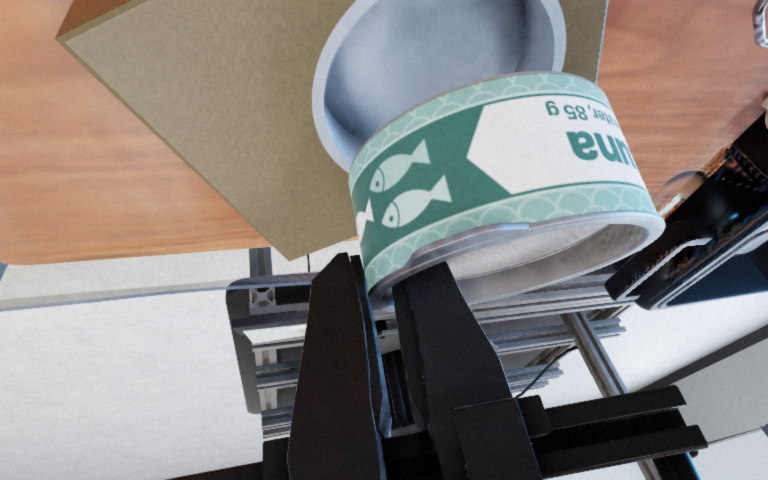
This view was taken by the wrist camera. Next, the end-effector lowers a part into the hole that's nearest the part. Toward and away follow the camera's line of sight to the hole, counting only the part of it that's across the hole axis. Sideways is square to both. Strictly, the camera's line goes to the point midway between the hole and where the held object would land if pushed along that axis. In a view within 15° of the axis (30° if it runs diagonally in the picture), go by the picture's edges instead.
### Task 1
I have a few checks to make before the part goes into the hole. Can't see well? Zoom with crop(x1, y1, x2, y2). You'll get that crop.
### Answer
crop(210, 0, 670, 460)
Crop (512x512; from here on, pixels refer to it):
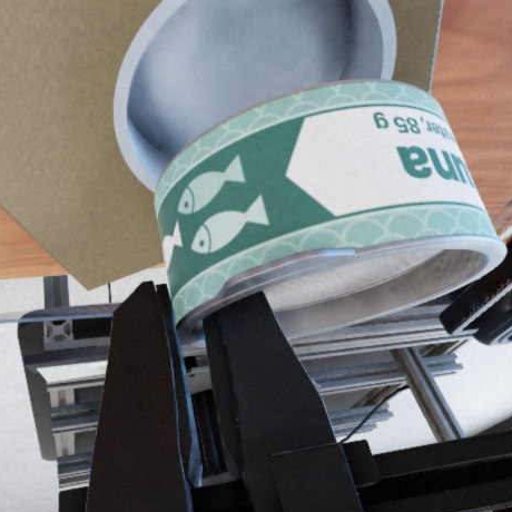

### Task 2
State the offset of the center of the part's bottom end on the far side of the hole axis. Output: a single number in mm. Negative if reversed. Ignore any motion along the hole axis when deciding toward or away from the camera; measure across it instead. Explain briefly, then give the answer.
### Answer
Leading end at (290, 176), hole at (255, 110)
Gap along the axis ≈ 25.9 mm
Pushed straight in, it lands at (257, 110)
Its miss has a component of 0.7 px further from the camera
Scale that way ≈ 2.99 px/mm
Offset = 0.7 / 2.99 = 0.2 mm
=> +0.2

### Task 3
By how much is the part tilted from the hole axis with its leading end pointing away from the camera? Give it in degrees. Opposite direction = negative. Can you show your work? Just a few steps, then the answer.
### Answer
If it were straight, the part would be seen about 49° from end-on
It's seen about 63° from end-on
Its tail end leans 63 - 49 = 14° further from the camera, so its leading end points nearer to the camera
=> -14

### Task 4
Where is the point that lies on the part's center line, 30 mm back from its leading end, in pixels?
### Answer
(327, 299)

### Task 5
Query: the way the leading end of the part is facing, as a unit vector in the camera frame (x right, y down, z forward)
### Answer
[-0.19, -0.92, 0.33]
